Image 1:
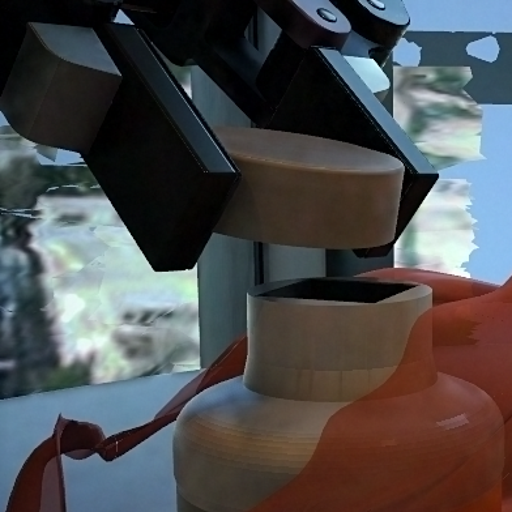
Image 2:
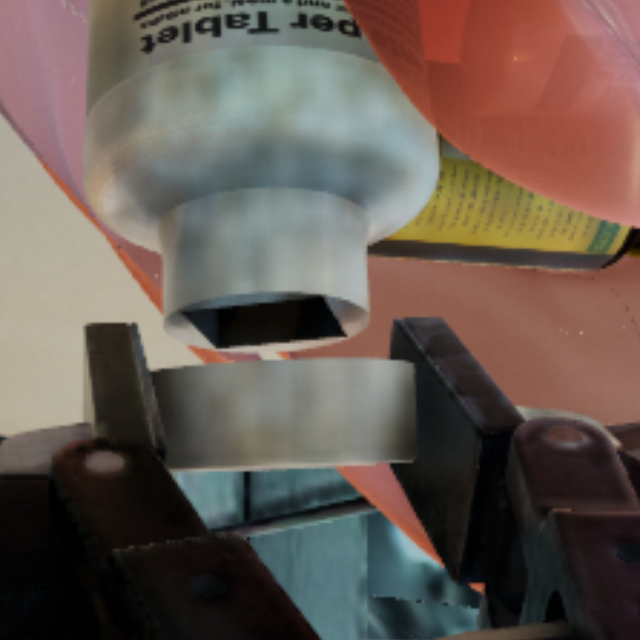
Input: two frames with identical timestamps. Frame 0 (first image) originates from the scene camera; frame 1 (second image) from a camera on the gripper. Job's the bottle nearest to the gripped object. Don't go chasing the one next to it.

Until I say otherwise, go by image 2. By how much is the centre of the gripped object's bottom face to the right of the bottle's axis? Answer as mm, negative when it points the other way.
0.3

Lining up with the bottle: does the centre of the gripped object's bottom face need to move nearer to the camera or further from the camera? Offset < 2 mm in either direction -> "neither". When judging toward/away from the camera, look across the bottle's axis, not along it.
Further

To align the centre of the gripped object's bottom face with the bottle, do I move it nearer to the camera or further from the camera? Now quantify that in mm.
12.8 mm further

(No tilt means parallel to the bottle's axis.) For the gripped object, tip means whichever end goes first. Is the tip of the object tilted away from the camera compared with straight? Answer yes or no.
no

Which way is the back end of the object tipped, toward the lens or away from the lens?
Away from the lens
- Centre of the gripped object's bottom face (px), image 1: [281, 220]
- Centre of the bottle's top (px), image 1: [340, 289]
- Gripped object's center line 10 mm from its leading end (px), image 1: [288, 163]
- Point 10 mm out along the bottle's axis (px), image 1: [340, 230]
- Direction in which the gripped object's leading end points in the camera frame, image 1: [-0.16, 0.96, 0.22]
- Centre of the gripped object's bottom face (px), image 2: [270, 374]
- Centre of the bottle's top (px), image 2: [266, 324]
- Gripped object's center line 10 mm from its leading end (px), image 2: [272, 447]
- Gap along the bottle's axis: 11.0 mm
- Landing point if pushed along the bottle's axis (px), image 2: [268, 298]
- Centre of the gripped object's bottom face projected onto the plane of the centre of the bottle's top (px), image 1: [282, 283]

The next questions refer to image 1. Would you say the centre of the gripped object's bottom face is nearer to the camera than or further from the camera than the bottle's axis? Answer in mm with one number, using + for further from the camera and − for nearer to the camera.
8.2
